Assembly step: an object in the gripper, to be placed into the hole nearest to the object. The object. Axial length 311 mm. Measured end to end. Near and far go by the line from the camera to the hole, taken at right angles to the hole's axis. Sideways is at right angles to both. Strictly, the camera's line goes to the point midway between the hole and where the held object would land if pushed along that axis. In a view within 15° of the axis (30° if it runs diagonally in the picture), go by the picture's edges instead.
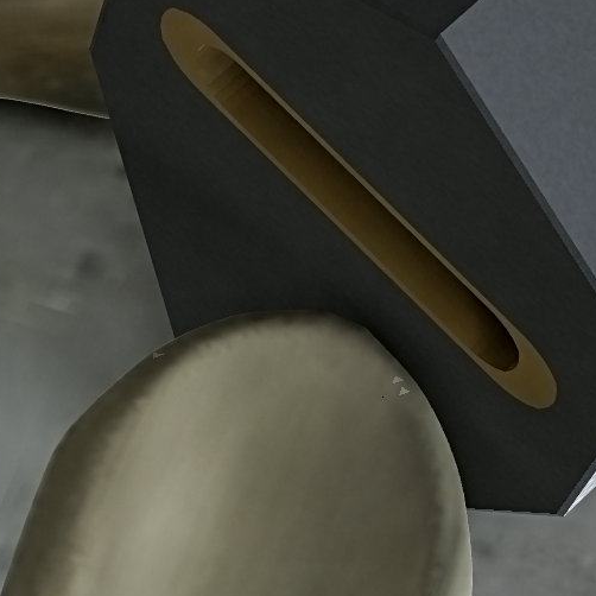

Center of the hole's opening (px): (355, 207)
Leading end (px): (339, 323)
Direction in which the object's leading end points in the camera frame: [0.31, -0.78, 0.54]
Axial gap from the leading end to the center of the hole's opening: 3.1 mm
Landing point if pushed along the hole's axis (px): (356, 308)

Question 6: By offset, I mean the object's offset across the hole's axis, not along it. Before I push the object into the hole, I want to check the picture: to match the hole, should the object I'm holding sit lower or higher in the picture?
higher

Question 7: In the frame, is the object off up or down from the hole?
down

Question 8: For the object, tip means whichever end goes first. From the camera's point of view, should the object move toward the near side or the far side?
Toward the near side.

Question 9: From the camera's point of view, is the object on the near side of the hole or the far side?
The far side.

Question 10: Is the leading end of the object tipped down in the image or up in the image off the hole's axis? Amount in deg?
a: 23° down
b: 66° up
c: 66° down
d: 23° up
d

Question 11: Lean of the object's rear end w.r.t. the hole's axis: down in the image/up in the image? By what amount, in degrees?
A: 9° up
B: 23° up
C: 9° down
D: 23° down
D

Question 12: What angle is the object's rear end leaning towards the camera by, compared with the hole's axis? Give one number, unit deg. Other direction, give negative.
+13

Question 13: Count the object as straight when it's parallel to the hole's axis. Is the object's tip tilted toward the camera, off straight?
No.
